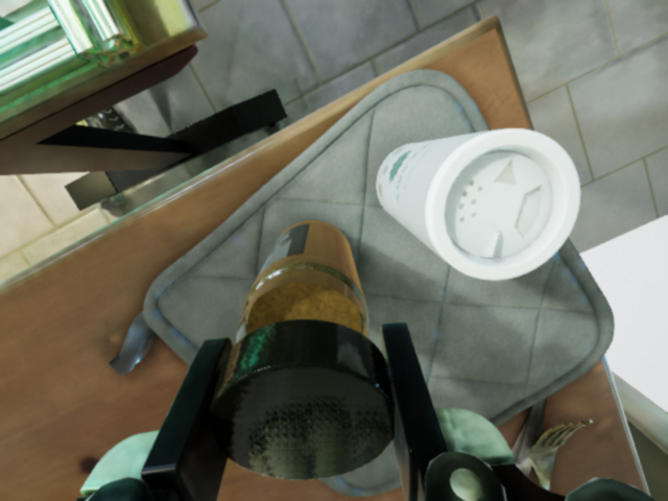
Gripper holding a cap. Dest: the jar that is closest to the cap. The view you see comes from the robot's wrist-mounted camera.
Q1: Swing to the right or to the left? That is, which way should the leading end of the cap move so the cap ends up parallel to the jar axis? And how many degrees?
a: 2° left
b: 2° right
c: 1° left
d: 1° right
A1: b

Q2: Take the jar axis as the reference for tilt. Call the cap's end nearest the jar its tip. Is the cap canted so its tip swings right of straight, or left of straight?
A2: Left
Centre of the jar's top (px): (304, 330)

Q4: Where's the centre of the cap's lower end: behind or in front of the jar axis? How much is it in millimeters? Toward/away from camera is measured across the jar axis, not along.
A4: 3.1 mm behind
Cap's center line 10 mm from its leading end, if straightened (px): (304, 409)
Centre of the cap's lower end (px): (306, 381)

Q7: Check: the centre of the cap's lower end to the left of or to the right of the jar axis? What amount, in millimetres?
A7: 1.7 mm right
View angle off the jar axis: 29°
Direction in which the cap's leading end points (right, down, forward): [-0.04, -0.50, 0.87]

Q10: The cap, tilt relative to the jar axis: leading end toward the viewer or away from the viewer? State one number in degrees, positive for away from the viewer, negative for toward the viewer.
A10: -14

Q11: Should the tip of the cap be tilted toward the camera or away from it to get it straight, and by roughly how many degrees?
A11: Away from the camera, 14°
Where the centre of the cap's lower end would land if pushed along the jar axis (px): (309, 338)
